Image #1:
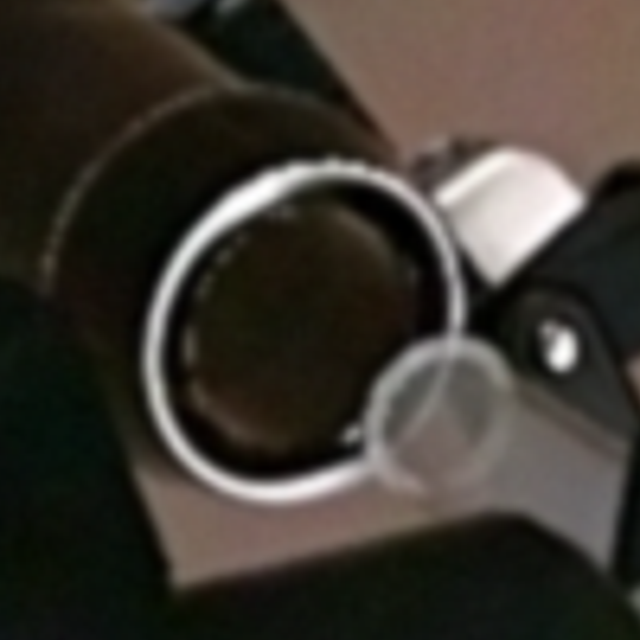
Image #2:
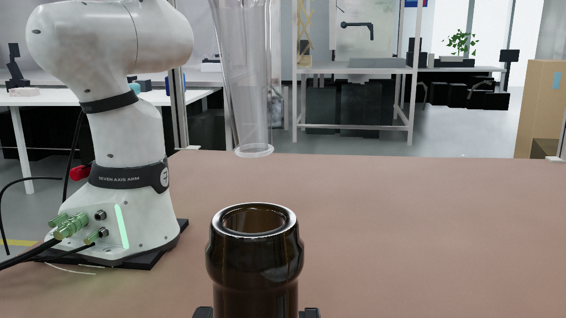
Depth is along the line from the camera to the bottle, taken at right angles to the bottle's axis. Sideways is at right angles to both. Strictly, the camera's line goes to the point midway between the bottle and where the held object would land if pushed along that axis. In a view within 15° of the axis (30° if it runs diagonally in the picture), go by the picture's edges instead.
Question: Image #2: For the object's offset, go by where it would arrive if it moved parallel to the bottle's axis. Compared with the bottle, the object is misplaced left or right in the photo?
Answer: Right
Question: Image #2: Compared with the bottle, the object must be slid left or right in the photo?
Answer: Left
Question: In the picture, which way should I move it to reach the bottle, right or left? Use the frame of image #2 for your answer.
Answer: left
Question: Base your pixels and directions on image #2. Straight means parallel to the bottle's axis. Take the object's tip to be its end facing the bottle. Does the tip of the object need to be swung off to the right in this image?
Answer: No.
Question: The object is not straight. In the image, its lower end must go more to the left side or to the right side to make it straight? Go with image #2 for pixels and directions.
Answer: left
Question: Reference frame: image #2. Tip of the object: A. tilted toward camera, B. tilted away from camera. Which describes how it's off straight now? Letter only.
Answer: B
